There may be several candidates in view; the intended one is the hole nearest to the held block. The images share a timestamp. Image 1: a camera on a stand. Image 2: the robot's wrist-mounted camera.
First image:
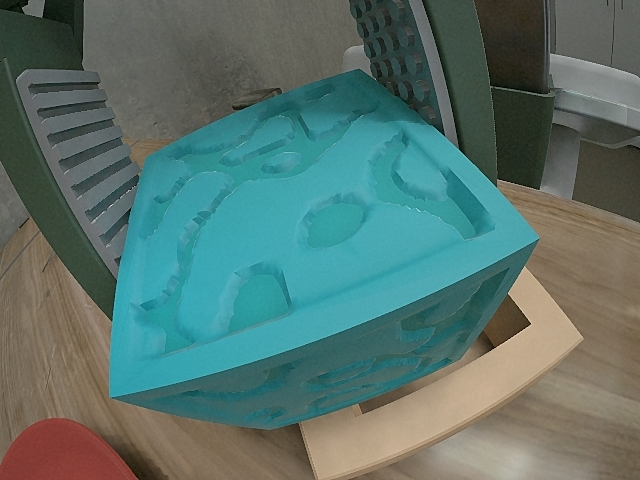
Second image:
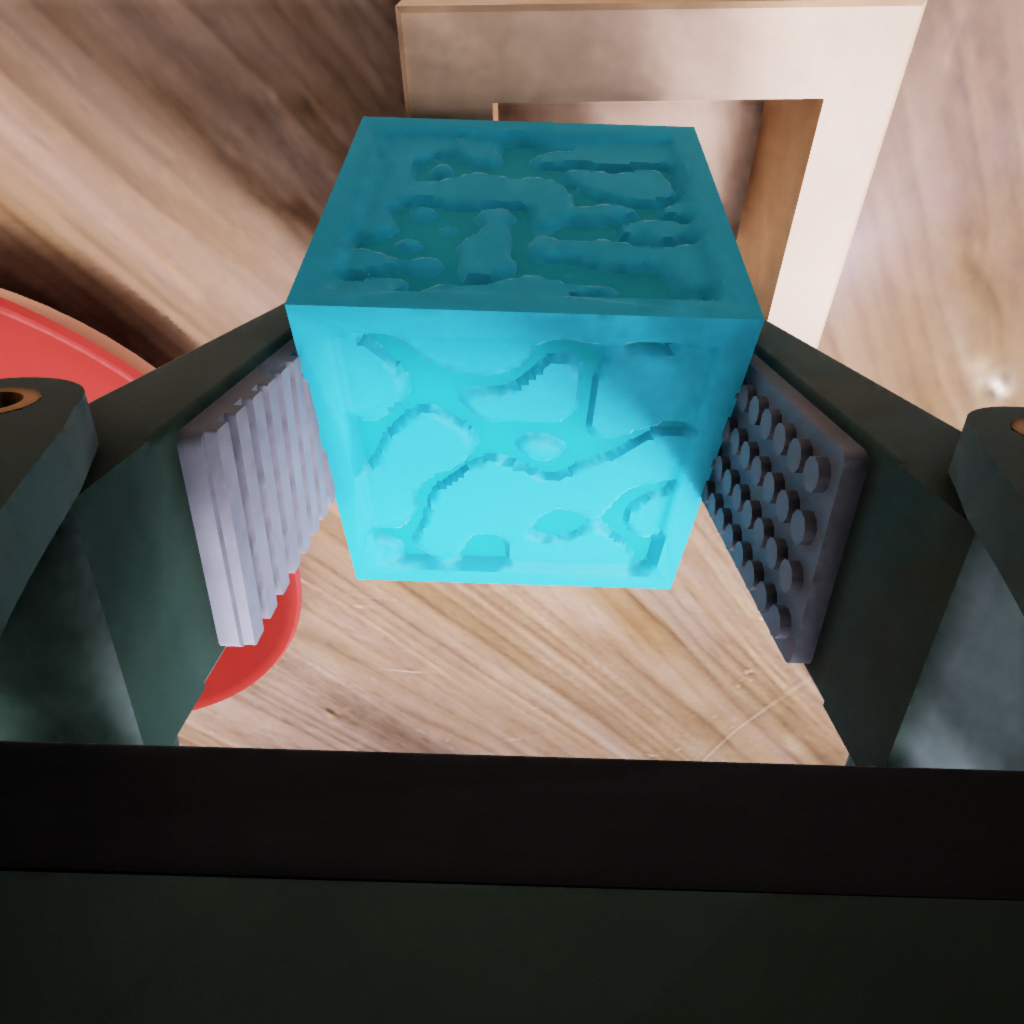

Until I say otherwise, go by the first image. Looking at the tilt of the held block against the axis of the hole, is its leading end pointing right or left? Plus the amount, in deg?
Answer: left, 1 degree
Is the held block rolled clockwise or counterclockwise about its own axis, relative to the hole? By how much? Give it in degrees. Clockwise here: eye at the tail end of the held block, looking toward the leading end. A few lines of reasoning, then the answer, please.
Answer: Across its leading end, its midline runs from (251, 343) to (418, 279)
Matched to the hole, that would run from (251, 346) to (416, 277)
So it's rolled about 2° clockwise
Answer: clockwise, 2 degrees
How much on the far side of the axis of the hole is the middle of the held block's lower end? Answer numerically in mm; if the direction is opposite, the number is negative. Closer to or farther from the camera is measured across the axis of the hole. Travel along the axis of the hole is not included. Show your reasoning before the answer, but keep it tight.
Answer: The first image: leading end at (334, 314), hole at (407, 296)
The second image: leading end at (523, 272), hole at (639, 263)
Let g be the gap along the axis, d the offset away from the first image's camera, and s the offset to the right in the first image
s ≈ -21.2 mm
In the first image it looks -3.8 mm out along the axis: 0.54 g + 0.82 d + 0.19 s = -3.8
In the second image it looks -6.0 mm out along the axis: 0.41 g - 0.75 d + 0.51 s = -6.0
Solving: g = 5.6 mm, d = -3.4 mm
Answer: -3.4
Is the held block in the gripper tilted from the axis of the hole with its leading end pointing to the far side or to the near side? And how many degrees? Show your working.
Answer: If it were straight, the held block would be seen about 32° from end-on
It's seen about 25° from end-on
Its tail end leans 32 - 25 = 7° to the near side, so its leading end points to the far side
Answer: far side, 7 degrees
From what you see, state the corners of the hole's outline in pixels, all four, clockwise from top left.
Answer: (301, 268), (436, 211), (531, 324), (355, 417)
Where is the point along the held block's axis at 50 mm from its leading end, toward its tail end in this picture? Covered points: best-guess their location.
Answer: (263, 174)
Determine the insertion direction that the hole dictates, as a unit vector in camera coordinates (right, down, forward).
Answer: [0.26, 0.68, 0.69]
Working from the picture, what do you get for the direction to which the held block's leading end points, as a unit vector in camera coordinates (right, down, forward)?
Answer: [0.24, 0.58, 0.78]
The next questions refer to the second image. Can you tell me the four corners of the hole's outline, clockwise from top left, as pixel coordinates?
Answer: (492, 102), (823, 98), (750, 385), (500, 386)
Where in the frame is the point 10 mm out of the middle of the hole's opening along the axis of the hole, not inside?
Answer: (646, 286)
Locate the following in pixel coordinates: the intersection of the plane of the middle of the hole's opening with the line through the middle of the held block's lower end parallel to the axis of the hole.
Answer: (523, 259)
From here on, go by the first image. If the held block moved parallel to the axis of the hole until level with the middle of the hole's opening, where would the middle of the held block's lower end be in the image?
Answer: (338, 323)
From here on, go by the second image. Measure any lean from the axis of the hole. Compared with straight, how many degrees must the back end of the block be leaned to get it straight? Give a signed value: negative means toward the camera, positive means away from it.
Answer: -7°
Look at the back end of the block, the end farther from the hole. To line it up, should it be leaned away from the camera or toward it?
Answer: Toward it
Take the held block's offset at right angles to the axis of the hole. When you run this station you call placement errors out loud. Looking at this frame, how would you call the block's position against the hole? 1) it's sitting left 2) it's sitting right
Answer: 1
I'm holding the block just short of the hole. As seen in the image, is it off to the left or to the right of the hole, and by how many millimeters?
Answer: To the left, 20.8 mm
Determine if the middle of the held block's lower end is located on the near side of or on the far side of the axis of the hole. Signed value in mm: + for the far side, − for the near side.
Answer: -5.3
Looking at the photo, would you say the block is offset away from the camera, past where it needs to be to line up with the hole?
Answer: No
